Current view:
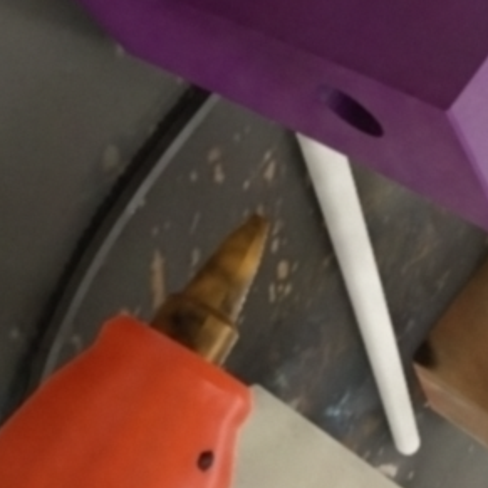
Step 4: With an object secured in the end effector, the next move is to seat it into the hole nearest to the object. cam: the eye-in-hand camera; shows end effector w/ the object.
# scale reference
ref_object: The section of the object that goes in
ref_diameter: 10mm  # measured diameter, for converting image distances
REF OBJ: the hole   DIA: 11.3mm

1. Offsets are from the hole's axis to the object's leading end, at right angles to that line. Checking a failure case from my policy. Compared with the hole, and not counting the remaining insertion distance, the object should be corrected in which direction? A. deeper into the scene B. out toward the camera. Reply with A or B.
A
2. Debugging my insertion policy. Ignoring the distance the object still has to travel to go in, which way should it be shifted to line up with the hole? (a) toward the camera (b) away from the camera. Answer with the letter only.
b
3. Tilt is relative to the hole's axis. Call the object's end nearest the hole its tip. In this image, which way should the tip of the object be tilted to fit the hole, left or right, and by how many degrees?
Right, 5.7 degrees
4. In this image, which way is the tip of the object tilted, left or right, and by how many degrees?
Left, 5.7 degrees
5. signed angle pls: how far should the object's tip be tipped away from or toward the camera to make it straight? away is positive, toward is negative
-3.1°
